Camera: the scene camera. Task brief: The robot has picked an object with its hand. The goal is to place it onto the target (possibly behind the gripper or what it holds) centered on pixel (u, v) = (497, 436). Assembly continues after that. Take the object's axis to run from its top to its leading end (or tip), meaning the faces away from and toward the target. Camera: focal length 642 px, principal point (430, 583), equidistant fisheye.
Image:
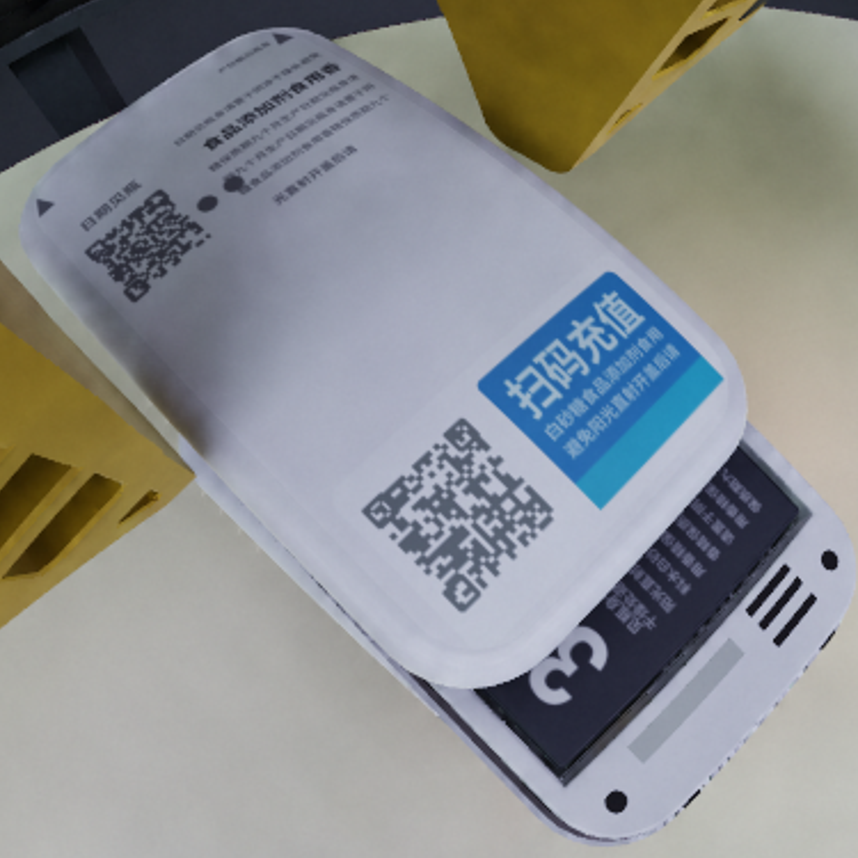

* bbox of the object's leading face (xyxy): [2, 25, 770, 734]
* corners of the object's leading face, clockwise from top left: (2, 230), (283, 25), (770, 407), (468, 734)
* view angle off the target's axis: 23°
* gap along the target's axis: 8.7 mm
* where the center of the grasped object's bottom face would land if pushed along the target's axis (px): (359, 309)
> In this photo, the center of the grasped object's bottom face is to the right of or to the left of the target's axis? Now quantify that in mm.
left, 15.5 mm
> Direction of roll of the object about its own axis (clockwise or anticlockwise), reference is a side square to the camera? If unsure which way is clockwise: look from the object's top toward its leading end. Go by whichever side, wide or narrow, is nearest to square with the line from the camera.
anticlockwise
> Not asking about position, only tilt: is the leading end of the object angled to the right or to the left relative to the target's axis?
left
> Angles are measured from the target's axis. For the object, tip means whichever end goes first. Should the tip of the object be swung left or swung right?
It should be swung right.
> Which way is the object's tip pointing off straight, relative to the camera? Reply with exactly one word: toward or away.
away
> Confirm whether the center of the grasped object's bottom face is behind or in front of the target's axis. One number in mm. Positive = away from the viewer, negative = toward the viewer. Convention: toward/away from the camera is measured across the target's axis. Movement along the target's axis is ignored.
+23.2
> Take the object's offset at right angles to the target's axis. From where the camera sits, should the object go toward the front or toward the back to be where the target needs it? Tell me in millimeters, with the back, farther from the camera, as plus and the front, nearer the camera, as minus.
-23.2 mm
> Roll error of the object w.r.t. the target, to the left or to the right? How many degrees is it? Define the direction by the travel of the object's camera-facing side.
right, 1°
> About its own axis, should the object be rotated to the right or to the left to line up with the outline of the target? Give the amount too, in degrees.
left, 1°
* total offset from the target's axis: 27.9 mm
